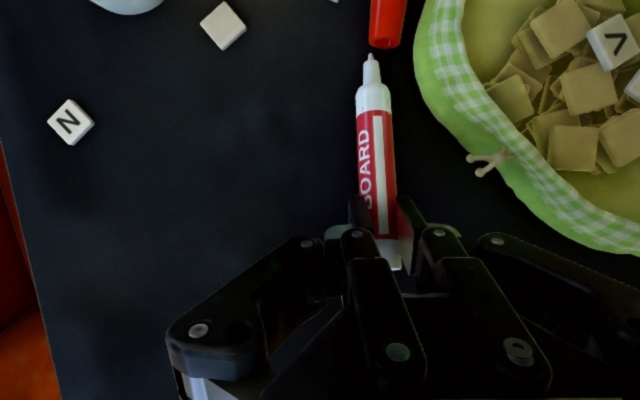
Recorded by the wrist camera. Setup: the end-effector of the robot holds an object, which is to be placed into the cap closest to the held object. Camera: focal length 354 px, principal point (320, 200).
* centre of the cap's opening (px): (383, 42)
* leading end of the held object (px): (370, 53)
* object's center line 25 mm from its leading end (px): (372, 95)
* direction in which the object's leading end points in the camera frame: [-0.01, -0.97, 0.24]
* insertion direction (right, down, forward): [0.11, -0.99, -0.05]
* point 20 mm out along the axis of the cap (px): (379, 81)
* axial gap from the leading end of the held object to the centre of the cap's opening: 5 mm
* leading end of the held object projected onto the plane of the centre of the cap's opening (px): (371, 45)
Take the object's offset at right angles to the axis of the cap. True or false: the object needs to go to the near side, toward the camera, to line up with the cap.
True
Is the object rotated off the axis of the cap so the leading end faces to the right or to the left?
left
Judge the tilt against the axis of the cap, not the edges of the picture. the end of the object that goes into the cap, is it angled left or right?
left
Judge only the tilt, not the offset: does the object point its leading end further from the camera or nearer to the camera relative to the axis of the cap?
further
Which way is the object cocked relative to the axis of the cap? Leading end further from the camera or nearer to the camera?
further
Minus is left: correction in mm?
6 mm
